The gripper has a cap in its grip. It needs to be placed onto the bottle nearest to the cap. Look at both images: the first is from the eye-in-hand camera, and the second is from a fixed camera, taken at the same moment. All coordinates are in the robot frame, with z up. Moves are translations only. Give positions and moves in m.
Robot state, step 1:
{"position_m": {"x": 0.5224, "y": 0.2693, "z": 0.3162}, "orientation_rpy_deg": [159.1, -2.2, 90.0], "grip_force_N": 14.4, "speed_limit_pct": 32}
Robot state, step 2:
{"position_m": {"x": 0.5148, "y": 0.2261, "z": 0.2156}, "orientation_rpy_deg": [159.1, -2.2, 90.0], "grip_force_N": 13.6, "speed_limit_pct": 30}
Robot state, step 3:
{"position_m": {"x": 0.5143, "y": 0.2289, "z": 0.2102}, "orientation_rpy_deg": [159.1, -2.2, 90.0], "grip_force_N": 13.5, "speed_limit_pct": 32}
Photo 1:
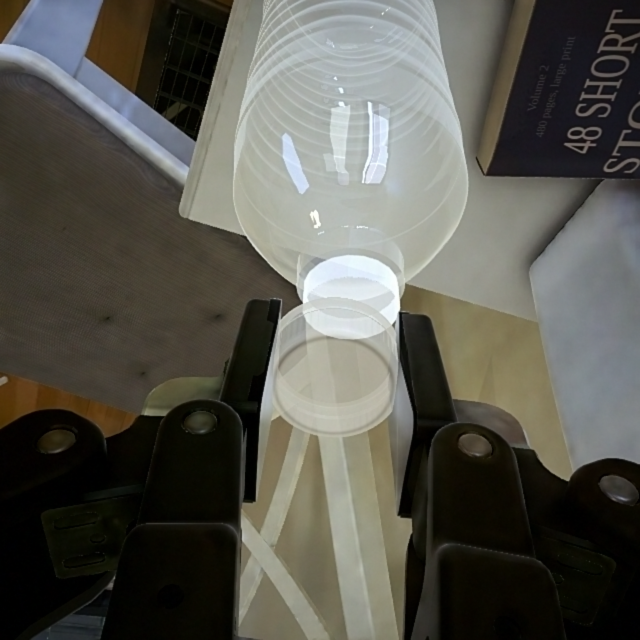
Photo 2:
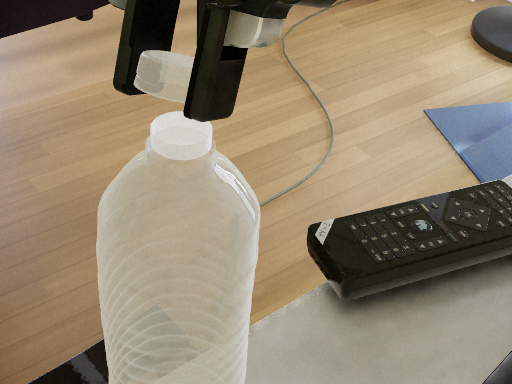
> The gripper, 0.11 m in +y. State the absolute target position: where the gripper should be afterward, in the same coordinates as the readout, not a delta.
{"x": 0.5143, "y": 0.3389, "z": 0.2102}
